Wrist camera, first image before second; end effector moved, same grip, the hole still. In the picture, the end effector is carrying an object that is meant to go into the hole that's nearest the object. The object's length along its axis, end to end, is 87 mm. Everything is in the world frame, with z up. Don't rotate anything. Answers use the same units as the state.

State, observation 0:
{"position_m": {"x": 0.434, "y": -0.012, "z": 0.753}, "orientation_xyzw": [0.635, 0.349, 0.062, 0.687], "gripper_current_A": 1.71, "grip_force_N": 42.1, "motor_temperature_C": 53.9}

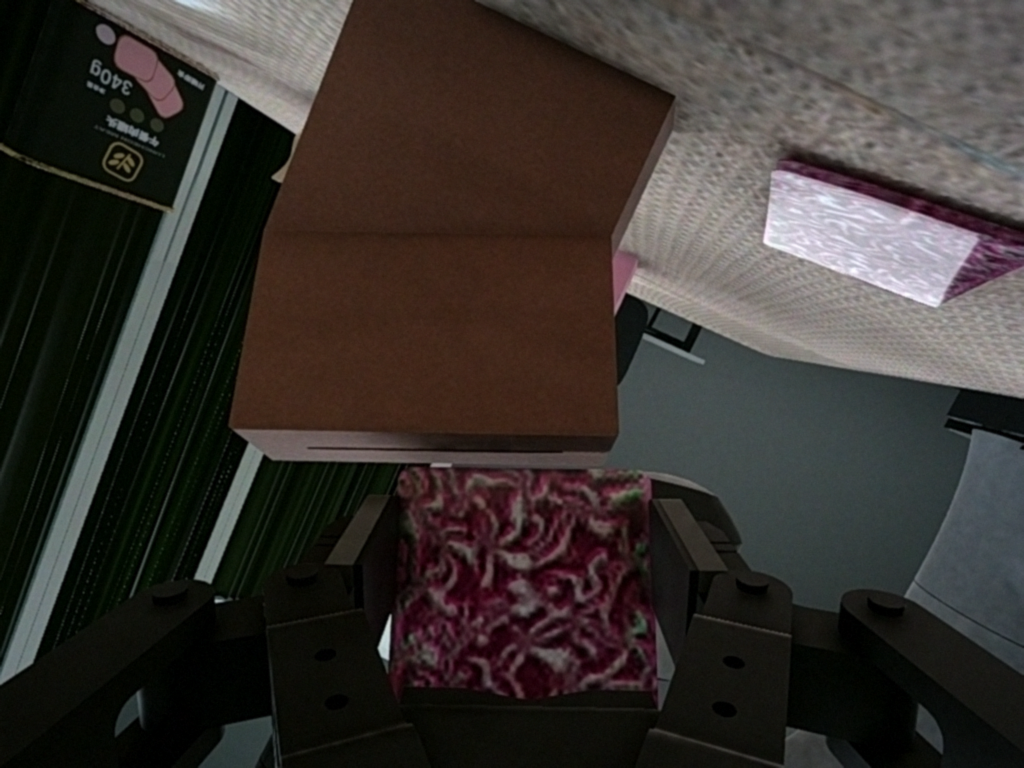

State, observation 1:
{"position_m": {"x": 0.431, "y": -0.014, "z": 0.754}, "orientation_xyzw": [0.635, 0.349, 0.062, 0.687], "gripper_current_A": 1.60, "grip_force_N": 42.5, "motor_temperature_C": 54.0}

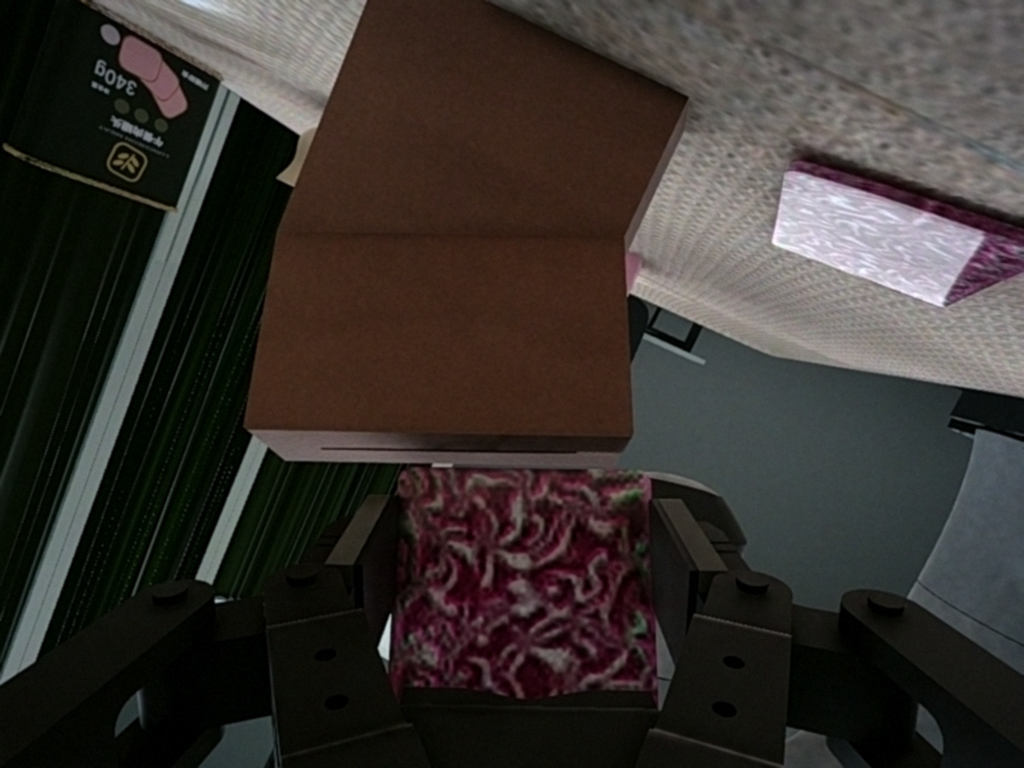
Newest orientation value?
[0.635, 0.349, 0.062, 0.687]
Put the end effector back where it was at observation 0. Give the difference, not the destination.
{"x": 0.003, "y": 0.002, "z": -0.001}
